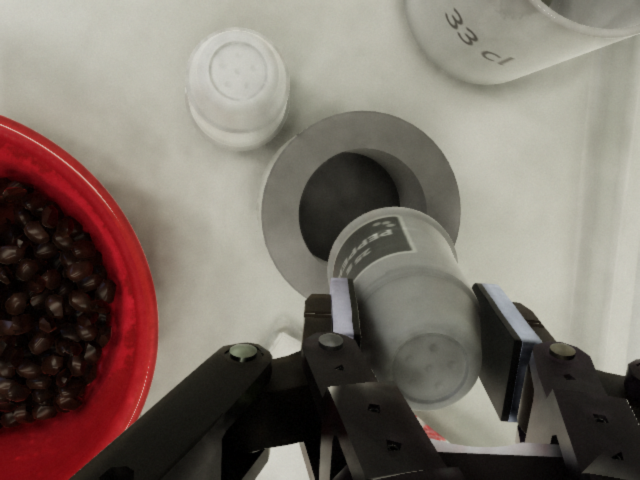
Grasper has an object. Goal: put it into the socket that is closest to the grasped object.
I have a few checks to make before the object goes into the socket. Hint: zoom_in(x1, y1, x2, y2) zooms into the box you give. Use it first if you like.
zoom_in(200, 40, 560, 400)
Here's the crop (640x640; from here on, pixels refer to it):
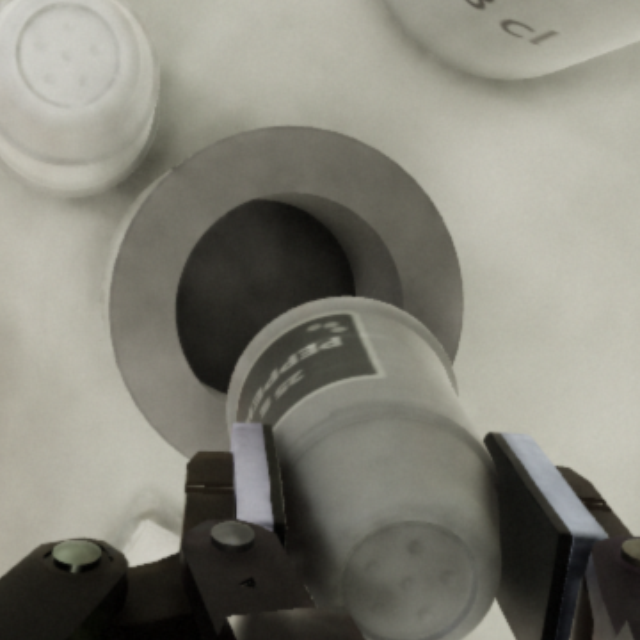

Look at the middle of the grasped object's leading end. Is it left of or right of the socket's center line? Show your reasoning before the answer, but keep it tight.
Leading end at x=341, y=407, socket at x=291, y=310
Gap along the axis ≈ 14.8 mm
Pushed straight in, it lands at x=323, y=396
Its miss has a component of 33.0 px right
Scale that way ≈ 4.53 px/mm
Offset = 33.0 / 4.53 = 7.3 mm
Final answer: right

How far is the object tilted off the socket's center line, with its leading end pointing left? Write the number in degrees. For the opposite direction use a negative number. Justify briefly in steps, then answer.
Leading end at x=341, y=407
50 mm back along its center line: x=382, y=514
If it were straight, that would be at x=426, y=458
The difference has a component of 40.3 px left
At about 6.18 px/mm, that's 40.3 / 6.18 = 6.5 mm
Its tail end leans asin(6.5 / 50) = 7° that way, so its leading end points right
Final answer: -7

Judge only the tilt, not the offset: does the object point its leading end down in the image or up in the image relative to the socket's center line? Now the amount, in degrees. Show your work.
Leading end at x=341, y=407
50 mm back along its center line: x=382, y=514
If it were straight, that would be at x=426, y=458
The difference has a component of 56.6 px down in the image
At about 6.28 px/mm, that's 56.6 / 6.28 = 9.0 mm
Its tail end leans asin(9.0 / 50) = 10° that way, so its leading end points up in the image
Final answer: up, 10°

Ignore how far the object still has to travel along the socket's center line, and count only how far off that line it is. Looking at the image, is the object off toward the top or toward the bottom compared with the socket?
It's off toward the bottom of the image.

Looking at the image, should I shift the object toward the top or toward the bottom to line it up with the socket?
Shift it toward the top of the image.
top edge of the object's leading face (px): x=345, y=295
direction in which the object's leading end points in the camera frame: [-0.01, -0.29, 0.96]
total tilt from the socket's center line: 13°
